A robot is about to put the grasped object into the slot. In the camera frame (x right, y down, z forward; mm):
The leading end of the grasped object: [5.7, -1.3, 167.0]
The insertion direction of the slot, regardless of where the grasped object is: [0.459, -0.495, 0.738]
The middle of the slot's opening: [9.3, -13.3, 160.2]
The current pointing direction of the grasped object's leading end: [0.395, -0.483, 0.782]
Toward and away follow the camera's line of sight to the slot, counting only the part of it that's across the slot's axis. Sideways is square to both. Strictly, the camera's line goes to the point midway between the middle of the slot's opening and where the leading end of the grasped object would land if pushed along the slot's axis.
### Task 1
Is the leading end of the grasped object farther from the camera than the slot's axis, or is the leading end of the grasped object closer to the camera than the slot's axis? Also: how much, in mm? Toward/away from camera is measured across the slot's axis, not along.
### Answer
Farther, 12.9 mm

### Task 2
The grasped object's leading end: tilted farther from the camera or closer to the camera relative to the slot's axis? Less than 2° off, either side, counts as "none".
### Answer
Farther

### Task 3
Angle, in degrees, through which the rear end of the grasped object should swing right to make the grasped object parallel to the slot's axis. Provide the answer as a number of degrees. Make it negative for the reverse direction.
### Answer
-2.2
